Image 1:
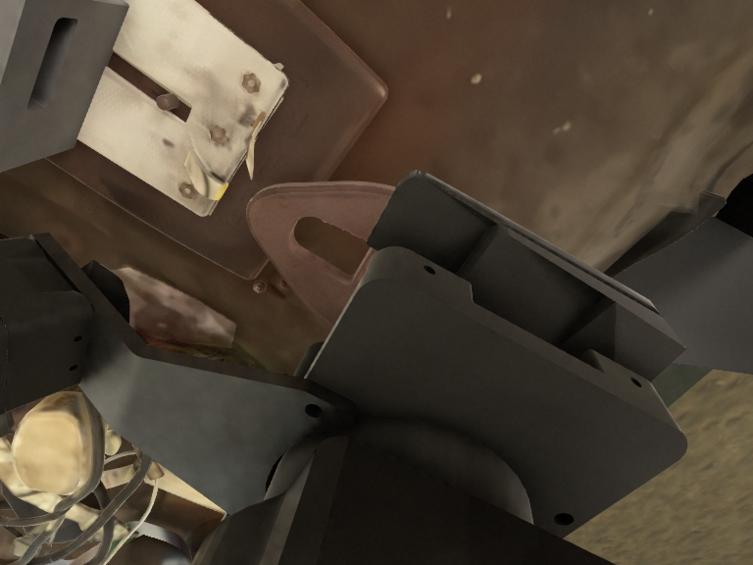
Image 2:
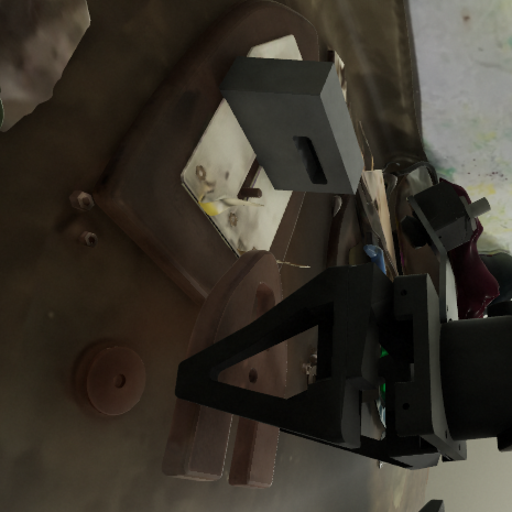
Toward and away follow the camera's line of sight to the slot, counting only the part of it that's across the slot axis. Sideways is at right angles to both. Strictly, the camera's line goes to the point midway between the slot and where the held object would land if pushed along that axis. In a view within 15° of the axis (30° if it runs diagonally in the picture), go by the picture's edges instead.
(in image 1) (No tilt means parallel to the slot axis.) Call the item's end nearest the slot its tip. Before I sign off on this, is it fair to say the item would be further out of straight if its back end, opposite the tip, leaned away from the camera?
No

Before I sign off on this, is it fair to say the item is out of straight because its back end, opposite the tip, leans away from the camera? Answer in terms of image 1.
No

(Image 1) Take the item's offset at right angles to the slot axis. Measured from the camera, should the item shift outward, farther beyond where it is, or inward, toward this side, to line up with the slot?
Inward

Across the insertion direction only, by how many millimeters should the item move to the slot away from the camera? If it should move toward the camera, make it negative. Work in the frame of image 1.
-4.5 mm

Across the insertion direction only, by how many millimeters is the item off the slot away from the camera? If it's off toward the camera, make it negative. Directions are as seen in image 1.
+4.5 mm

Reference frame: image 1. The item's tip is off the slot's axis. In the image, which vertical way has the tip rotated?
Down
